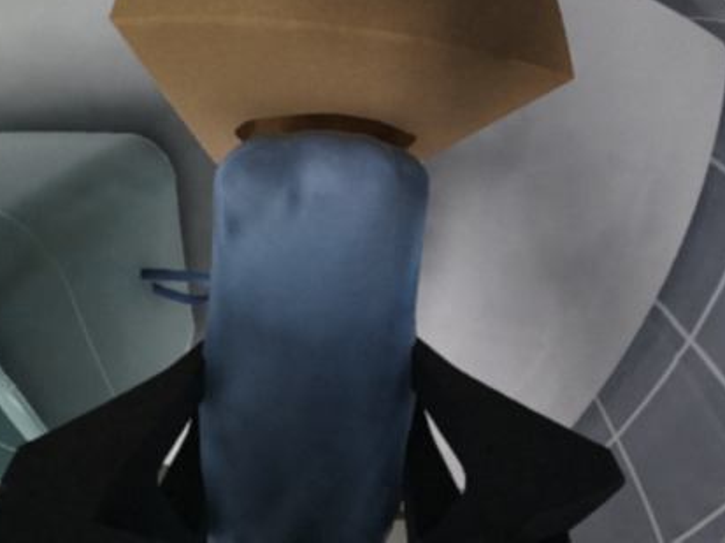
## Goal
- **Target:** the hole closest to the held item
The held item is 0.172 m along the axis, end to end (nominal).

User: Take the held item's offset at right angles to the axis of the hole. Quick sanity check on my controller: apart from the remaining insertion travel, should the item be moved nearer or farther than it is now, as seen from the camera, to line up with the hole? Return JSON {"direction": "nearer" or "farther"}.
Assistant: {"direction": "farther"}
